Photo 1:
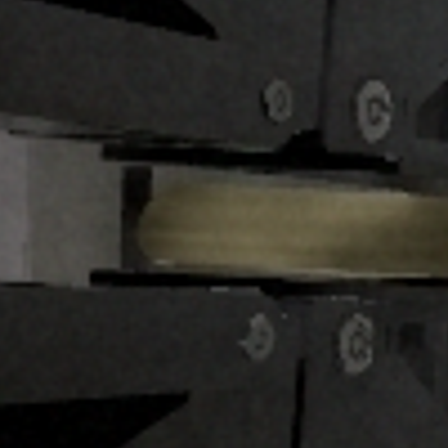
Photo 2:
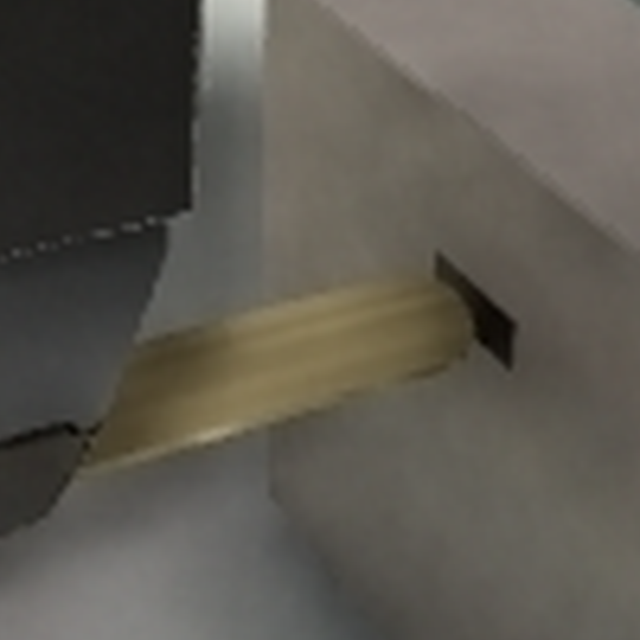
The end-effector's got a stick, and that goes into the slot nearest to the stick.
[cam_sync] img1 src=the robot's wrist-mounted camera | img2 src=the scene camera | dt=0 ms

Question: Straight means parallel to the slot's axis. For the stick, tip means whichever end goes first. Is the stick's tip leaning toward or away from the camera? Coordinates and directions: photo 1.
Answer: It's leaning away from the camera.
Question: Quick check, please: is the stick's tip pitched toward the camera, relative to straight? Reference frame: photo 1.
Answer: No
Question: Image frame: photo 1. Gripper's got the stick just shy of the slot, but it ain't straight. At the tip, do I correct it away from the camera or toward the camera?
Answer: Toward
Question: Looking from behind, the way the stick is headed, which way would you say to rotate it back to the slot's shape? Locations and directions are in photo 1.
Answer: Counterclockwise.
